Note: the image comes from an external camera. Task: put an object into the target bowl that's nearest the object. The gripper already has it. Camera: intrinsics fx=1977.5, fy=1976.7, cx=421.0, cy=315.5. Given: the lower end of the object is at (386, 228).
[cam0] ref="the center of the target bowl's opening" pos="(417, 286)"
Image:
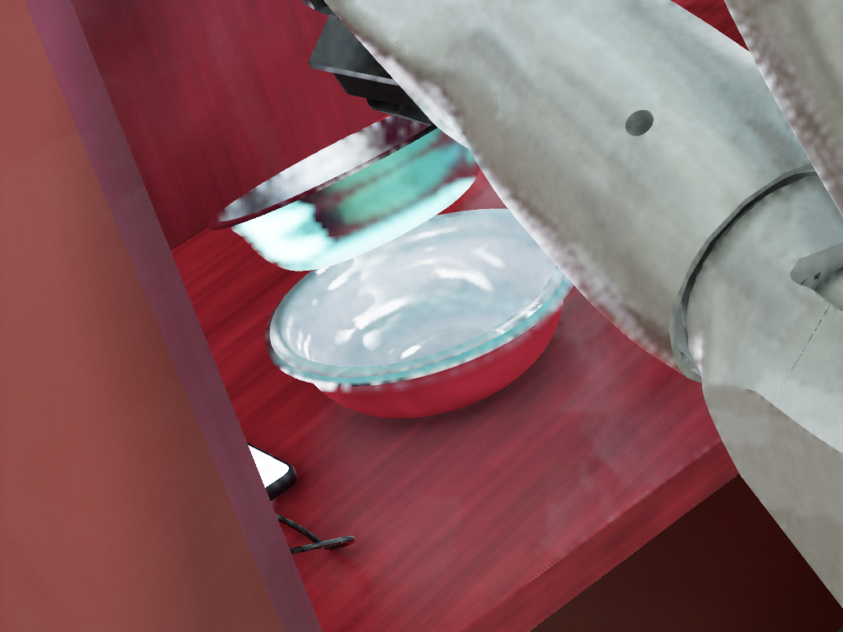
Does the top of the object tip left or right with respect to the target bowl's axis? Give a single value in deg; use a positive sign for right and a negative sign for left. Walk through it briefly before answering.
Leading end at (386, 228)
30 mm back along its center line: (362, 180)
If it were straight, that would be at (370, 181)
The difference has a component of 7.6 px left
At about 1.8 px/mm, that's 7.6 / 1.8 = 4.2 mm
Its top leans asin(4.2 / 30) = 8° that way, so its leading end points right
Final answer: -8
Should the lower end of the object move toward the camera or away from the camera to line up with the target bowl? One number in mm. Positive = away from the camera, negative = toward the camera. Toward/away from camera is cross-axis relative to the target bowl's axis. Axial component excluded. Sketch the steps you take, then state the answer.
Leading end at (386, 228), target bowl at (417, 286)
Gap along the axis ≈ 38.0 mm
Pushed straight in, it lands at (406, 286)
Its miss has a component of 4.0 px away from the camera
Scale that way ≈ 0.78 px/mm
Offset = 4.0 / 0.78 = 5.1 mm
Final answer: -5.1
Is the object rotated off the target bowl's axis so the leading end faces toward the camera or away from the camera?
toward
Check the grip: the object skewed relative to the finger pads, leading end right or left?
right
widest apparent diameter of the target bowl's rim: 286 px
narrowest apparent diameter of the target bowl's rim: 127 px
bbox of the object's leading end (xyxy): [304, 185, 469, 272]
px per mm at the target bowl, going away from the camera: 0.8
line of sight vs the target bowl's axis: 64°
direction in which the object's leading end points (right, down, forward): [0.44, 0.87, 0.19]
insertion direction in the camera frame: [0.28, 0.84, 0.46]
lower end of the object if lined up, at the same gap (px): (398, 228)
